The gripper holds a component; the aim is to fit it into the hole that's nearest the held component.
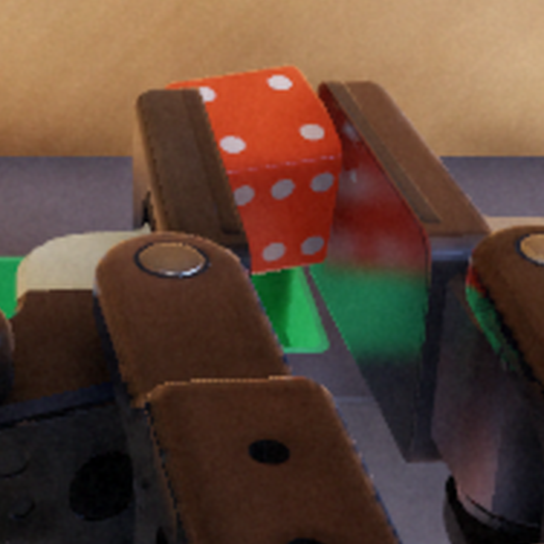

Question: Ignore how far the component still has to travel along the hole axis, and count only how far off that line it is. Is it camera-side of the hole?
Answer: Yes.

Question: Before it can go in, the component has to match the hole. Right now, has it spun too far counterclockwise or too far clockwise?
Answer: counterclockwise

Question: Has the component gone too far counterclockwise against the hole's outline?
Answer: Yes

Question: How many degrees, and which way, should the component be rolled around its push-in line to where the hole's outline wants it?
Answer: 12° clockwise.

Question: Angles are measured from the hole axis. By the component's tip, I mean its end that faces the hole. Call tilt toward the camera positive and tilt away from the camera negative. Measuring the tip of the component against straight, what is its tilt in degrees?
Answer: -8°

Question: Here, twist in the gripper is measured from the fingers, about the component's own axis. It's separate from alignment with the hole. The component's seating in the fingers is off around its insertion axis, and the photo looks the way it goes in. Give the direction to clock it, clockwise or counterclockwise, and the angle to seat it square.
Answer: clockwise, 11°

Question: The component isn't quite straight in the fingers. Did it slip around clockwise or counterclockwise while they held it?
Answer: It slipped around counterclockwise, 11 degrees.
